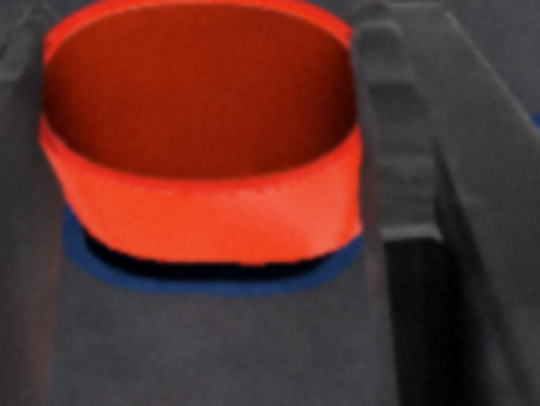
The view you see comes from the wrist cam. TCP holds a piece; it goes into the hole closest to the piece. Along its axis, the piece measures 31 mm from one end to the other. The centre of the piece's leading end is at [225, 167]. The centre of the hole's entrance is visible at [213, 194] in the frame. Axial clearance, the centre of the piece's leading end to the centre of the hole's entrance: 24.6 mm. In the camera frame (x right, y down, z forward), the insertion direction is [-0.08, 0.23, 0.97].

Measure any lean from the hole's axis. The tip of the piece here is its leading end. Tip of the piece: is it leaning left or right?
Right.
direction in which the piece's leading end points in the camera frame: [0.00, 0.30, 0.96]
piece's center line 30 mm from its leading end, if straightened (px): [236, 119]
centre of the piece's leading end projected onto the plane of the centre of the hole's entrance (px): [218, 195]
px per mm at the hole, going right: 10.1
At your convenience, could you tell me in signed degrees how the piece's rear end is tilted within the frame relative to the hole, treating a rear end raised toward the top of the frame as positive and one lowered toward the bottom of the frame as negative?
+4.0°
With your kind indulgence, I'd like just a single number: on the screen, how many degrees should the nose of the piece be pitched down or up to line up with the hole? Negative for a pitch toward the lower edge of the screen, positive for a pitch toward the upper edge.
+4.0°
